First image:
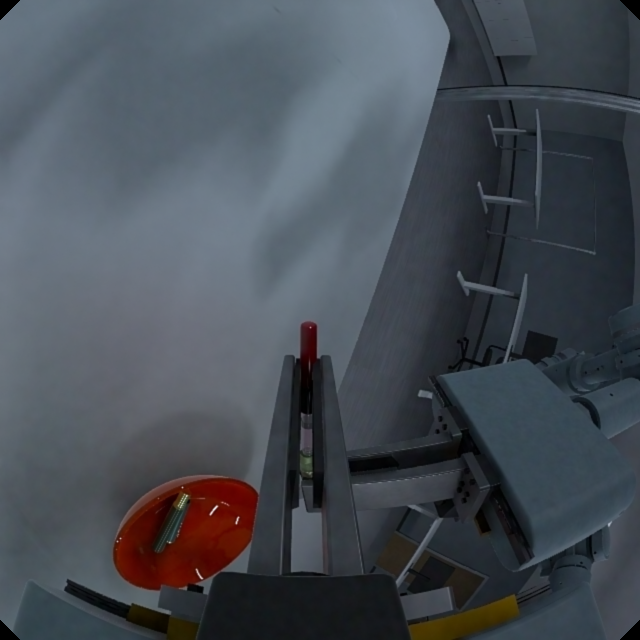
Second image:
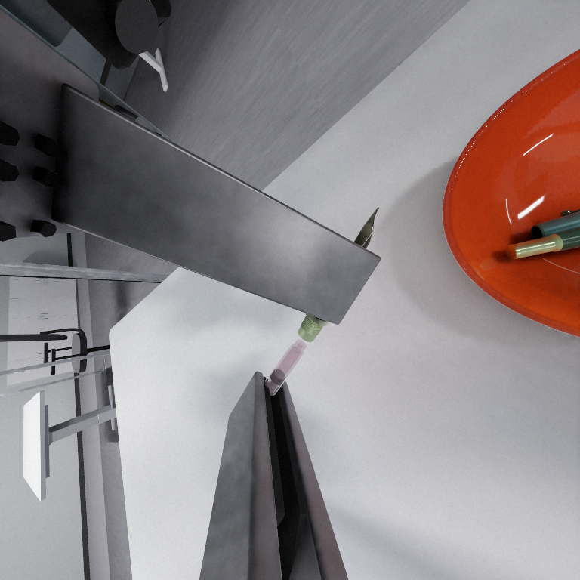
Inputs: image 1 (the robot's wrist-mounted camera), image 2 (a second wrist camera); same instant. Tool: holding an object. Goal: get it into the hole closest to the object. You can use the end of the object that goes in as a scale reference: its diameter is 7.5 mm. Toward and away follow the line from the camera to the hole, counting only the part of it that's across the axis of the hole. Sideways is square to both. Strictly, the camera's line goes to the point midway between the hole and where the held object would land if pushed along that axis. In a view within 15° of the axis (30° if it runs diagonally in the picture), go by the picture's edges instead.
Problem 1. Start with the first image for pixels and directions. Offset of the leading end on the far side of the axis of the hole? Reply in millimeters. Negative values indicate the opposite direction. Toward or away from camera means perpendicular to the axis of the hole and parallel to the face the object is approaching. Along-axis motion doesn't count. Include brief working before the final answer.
The first image: leading end at (308, 451), hole at (307, 452)
The second image: leading end at (301, 343), hole at (305, 336)
Let g be the gap along the axis, d the offset away from the first image's camera, and s the offset to the right in the first image
s ≈ 0.6 mm
In the first image it looks 0.2 mm out along the axis: 0.67 g + 0.74 d = 0.2
In the second image it looks 3.5 mm out along the axis: 0.9 g - 0.41 d + 0.16 s = 3.5
Solving: g = 2.8 mm, d = -2.2 mm
=> -2.2
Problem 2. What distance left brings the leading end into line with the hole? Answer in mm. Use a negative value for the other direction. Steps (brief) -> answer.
Leading end at (308, 451), hole at (307, 452)
Gap along the axis ≈ 2.8 mm
Pushed straight in, it lands at (308, 455)
Its miss has a component of 1.2 px right
Scale that way ≈ 1.96 px/mm
Offset = 1.2 / 1.96 = 0.6 mm
=> 0.6
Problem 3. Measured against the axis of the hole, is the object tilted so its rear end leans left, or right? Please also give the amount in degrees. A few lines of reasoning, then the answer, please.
Leading end at (308, 451)
50 mm back along its center line: (308, 370)
If it were straight, that would be at (297, 369)
The difference has a component of 10.6 px right
At about 2.45 px/mm, that's 10.6 / 2.45 = 4.3 mm
Its rear end leans asin(4.3 / 50) = 5° that way, so its leading end points left
=> 5° right
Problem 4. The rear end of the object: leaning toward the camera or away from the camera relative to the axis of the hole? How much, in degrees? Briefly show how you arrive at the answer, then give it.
If it were straight, the object would be seen about 42° from end-on
It's seen about 41° from end-on
Its rear end leans 42 - 41 = 1° toward the camera, so its leading end points away from the camera
=> 1° toward
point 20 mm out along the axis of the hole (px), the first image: (303, 424)
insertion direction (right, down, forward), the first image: [0.07, 0.92, 0.39]
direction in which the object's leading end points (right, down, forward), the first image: [-0.02, 0.91, 0.41]
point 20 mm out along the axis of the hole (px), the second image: (286, 367)
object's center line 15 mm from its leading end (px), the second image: (284, 367)
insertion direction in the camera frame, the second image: [0.45, -0.85, -0.28]
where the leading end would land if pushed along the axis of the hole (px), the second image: (304, 338)
